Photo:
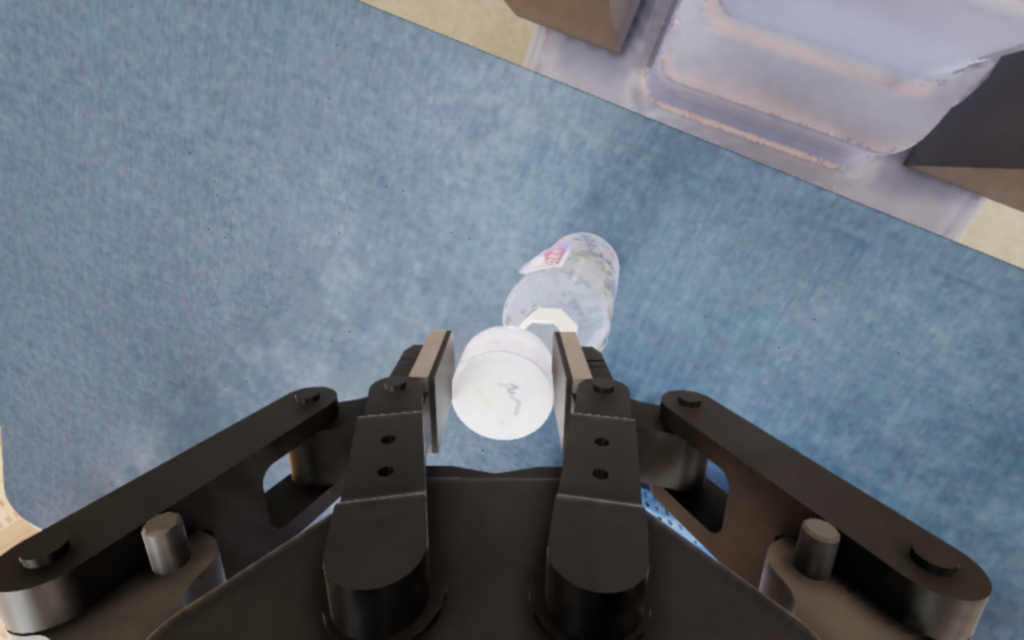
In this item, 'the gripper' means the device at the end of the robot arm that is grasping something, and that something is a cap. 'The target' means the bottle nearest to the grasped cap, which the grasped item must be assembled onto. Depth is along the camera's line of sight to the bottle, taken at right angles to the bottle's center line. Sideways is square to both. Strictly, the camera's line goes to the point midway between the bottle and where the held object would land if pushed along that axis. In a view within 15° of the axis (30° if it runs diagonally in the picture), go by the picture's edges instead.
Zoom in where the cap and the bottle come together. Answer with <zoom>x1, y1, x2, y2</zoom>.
<zoom>440, 260, 630, 450</zoom>
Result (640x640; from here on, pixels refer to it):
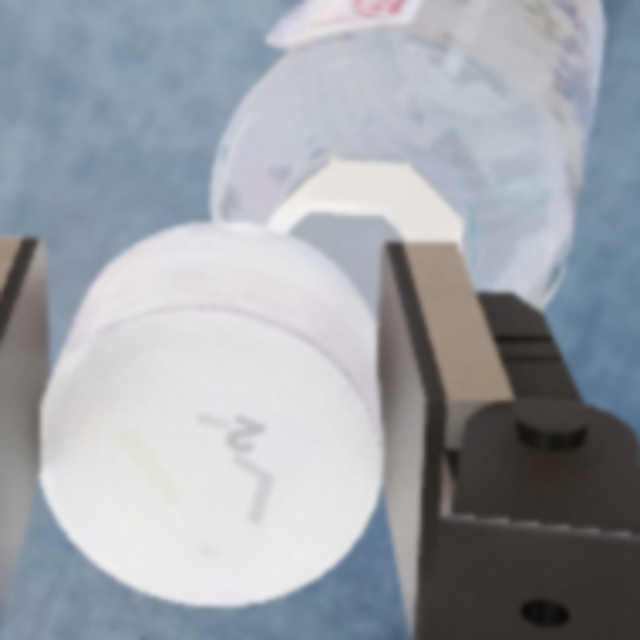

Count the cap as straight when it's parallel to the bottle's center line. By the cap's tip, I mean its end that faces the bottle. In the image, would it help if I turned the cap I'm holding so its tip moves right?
Yes

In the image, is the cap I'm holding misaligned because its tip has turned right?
No

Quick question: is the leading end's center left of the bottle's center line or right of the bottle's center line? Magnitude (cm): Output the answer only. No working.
Left, 0.83 cm

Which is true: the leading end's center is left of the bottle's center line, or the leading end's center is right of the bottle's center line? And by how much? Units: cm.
Left, 0.83 cm

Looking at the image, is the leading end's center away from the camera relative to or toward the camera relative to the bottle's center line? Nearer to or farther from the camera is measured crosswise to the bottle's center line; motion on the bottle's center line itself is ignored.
Toward

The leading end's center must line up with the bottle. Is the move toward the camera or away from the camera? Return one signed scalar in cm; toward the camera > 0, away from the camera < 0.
-0.48

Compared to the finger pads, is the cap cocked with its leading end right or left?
Right

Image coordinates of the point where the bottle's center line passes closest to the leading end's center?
(276, 433)

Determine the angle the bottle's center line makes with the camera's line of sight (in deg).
24°

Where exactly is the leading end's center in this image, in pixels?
(227, 360)

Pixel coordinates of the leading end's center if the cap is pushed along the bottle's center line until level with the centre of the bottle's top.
(303, 235)

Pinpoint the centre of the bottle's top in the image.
(344, 296)

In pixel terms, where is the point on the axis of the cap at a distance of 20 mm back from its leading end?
(208, 458)

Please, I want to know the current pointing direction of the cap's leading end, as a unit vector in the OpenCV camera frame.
[0.08, -0.37, 0.92]
